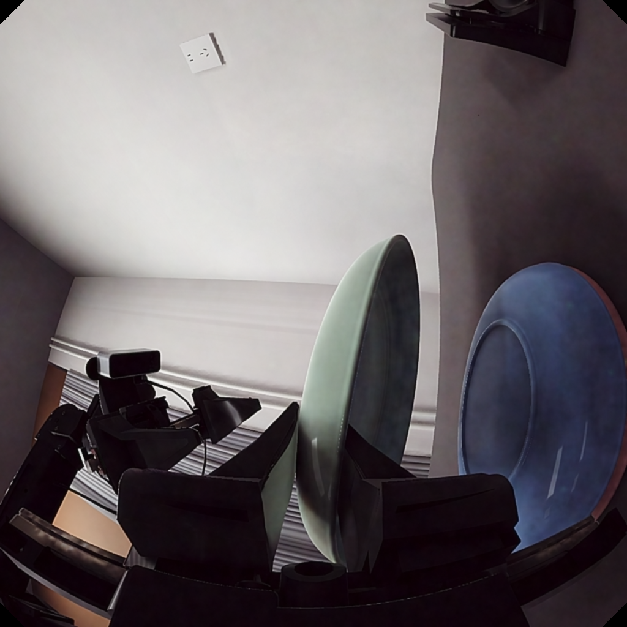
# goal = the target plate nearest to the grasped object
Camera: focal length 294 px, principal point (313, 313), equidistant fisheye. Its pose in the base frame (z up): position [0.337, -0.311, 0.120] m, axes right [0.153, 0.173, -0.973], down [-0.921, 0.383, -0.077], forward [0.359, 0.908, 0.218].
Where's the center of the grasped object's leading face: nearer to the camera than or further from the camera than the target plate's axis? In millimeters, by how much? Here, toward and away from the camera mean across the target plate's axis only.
nearer, 12.3 mm
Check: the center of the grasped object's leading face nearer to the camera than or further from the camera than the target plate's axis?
nearer
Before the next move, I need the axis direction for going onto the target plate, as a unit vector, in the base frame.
[0.00, 0.00, -1.00]
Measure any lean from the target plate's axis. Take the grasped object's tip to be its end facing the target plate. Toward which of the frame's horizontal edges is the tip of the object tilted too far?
Toward the bottom edge
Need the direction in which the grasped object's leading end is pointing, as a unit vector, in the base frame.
[-0.07, -0.23, -0.97]
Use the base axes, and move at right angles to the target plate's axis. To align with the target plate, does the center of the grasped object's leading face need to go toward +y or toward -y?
+y
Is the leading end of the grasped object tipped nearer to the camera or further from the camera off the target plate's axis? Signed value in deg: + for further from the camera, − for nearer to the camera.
-14
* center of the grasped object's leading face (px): (398, 405)
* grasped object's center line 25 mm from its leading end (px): (359, 399)
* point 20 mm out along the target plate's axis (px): (460, 407)
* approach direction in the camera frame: [0.97, 0.08, -0.22]
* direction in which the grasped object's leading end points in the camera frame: [0.89, 0.06, -0.45]
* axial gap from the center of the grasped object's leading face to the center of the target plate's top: 63.4 mm
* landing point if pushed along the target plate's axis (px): (495, 409)
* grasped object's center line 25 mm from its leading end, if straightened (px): (358, 401)
